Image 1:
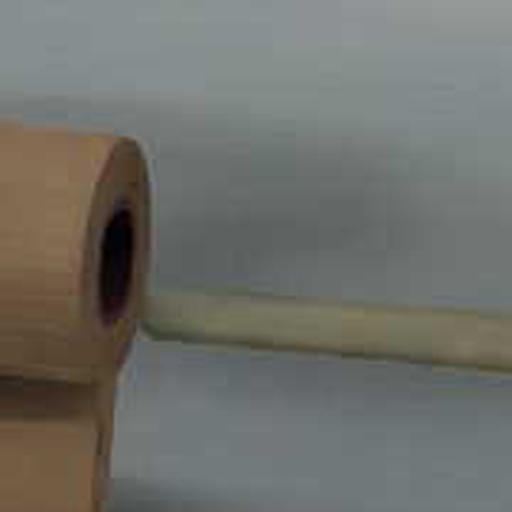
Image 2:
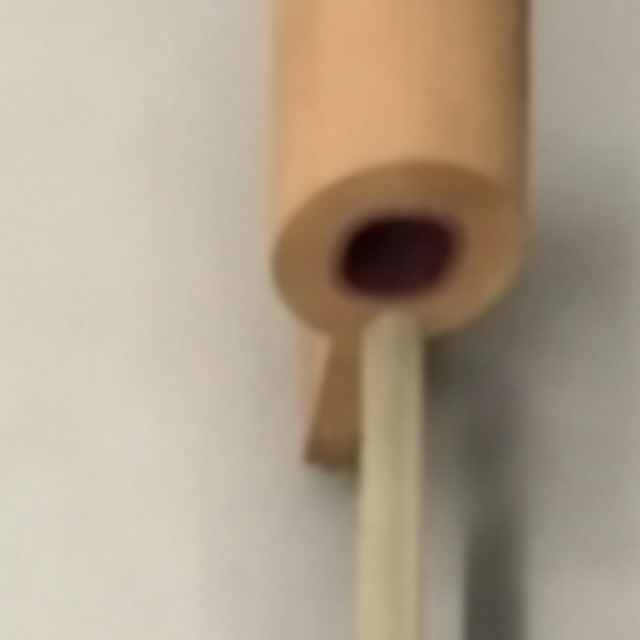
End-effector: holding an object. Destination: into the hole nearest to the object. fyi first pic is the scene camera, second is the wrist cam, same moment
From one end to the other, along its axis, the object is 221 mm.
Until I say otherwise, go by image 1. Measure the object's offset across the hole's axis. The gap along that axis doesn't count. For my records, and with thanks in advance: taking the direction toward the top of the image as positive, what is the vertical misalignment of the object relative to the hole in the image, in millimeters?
-3.2 mm
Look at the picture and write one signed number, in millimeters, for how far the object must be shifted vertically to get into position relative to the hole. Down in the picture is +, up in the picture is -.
-3.2 mm
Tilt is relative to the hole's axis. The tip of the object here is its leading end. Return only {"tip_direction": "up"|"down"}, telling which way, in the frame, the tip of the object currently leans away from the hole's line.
{"tip_direction": "down"}
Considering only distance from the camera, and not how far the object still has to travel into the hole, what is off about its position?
It is too far from the camera
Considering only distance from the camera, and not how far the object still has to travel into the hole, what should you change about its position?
Move it closer to the camera
